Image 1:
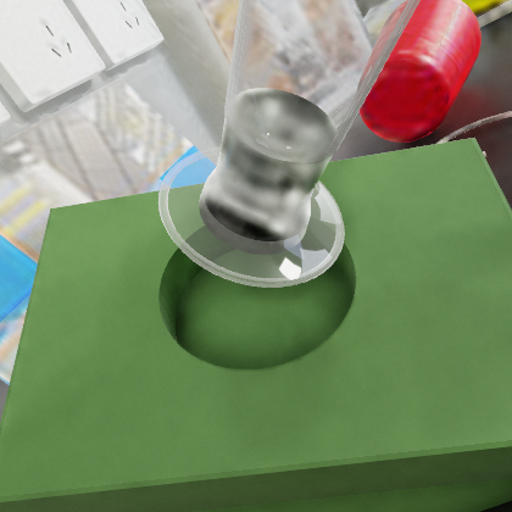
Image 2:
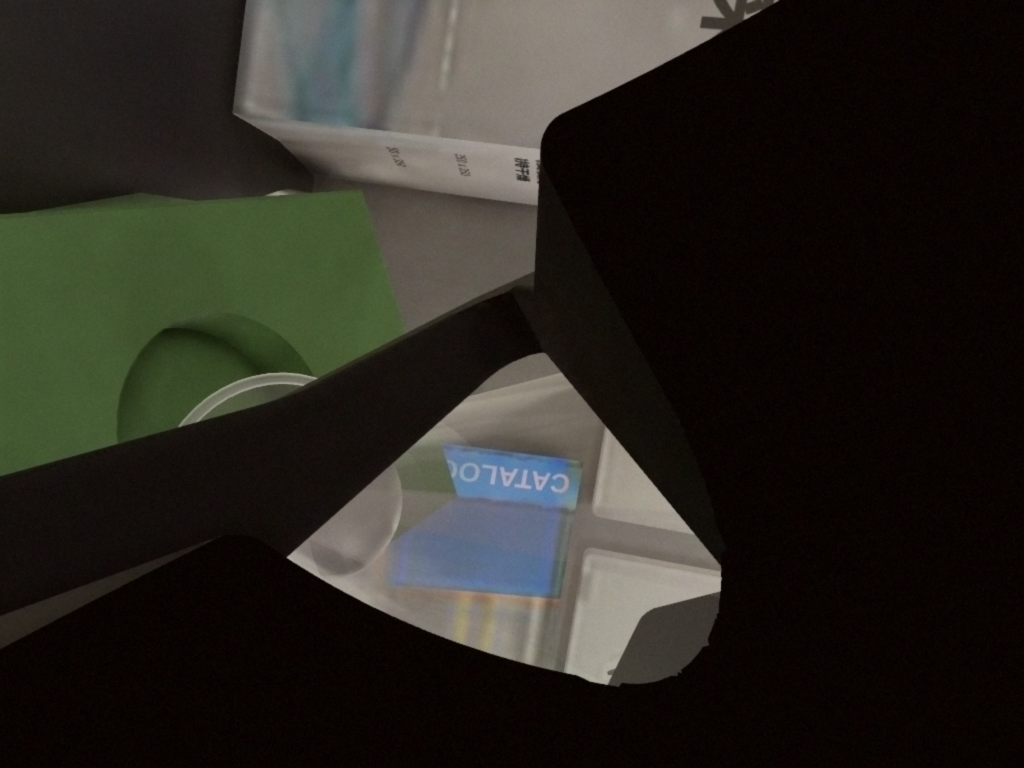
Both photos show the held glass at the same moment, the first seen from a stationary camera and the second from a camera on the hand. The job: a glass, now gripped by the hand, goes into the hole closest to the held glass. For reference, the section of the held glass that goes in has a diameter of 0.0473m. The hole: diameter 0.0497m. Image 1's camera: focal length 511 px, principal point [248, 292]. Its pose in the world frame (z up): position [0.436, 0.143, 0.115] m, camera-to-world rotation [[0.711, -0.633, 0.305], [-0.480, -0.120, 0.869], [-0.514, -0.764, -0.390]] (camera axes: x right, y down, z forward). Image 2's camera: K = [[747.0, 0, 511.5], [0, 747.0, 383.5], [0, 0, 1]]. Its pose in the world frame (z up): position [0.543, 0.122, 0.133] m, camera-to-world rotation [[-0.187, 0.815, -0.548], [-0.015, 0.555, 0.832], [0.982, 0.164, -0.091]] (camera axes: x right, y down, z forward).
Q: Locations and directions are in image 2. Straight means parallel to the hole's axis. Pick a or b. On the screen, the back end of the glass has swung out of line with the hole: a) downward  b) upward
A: a

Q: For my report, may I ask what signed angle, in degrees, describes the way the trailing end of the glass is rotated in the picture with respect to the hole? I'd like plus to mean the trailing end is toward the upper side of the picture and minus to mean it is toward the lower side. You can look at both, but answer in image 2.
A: -5°

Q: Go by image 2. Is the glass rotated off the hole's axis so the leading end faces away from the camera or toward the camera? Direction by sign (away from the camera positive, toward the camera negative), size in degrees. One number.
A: 22

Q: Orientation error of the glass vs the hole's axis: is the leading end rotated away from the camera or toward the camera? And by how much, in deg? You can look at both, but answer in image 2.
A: 22° away

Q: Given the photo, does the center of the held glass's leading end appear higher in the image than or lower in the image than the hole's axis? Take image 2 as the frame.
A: lower

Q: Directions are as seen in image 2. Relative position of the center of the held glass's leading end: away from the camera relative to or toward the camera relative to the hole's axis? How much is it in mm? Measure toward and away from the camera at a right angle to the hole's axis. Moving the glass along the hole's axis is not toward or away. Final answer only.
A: 1 mm away
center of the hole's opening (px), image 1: [254, 280]
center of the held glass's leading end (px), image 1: [253, 212]
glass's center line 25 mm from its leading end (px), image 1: [281, 130]
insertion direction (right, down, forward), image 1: [0.16, 0.57, 0.81]
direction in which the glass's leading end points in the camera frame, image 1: [-0.23, 0.58, 0.78]
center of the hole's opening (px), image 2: [238, 432]
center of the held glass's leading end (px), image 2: [283, 493]
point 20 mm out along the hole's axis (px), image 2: [304, 417]
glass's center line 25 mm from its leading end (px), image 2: [332, 502]
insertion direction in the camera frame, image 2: [-0.83, 0.17, 0.54]
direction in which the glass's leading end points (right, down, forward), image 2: [-0.58, 0.06, 0.81]
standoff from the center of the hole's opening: 10 mm
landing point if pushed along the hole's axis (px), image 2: [251, 497]
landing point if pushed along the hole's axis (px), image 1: [259, 238]

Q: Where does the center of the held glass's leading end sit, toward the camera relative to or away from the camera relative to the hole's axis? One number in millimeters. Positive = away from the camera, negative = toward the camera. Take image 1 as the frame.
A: 13

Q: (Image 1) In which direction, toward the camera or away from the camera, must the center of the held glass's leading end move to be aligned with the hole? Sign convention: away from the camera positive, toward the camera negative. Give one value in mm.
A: -13
